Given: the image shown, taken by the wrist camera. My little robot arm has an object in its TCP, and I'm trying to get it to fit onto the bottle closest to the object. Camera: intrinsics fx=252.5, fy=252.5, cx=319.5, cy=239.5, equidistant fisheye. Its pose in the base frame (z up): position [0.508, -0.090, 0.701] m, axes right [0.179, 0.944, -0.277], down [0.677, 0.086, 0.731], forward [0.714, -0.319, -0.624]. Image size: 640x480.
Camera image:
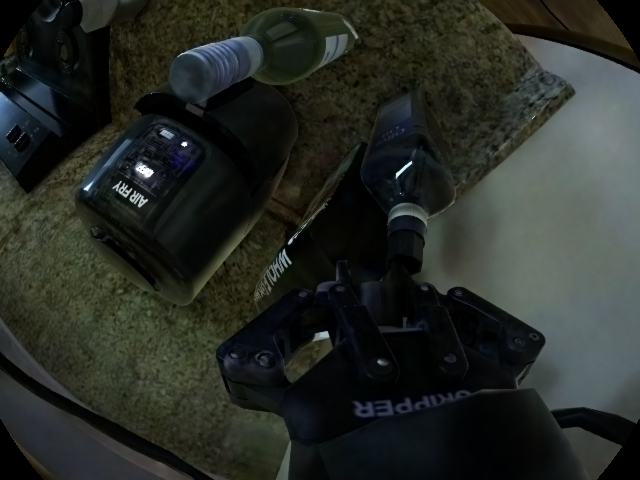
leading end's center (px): (373, 292)
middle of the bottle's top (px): (403, 265)
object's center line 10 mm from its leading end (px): (374, 307)
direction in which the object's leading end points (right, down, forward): [0.04, -0.81, 0.59]
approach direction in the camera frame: [0.28, -0.73, 0.62]
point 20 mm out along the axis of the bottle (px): (401, 290)
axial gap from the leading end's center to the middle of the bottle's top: 27 mm
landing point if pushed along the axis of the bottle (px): (380, 258)
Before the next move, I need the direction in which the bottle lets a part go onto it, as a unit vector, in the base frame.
[0.00, 0.00, -1.00]
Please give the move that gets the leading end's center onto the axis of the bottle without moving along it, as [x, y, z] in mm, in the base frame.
[5.9, 16.8, 0.0]
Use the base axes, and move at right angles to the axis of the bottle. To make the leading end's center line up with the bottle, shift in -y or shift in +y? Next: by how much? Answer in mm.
17 mm +y
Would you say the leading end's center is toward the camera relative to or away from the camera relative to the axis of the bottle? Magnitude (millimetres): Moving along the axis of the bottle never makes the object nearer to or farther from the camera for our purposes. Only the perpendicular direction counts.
5 mm toward
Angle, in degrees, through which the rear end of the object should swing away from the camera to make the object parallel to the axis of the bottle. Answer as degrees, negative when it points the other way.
-7
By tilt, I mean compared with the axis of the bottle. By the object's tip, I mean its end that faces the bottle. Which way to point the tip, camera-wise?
Away from the camera.
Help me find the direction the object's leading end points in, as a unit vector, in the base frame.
[-0.12, -0.22, -0.97]
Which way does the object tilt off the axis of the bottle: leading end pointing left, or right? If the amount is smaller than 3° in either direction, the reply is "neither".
left
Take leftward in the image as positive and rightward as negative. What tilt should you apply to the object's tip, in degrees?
-13°
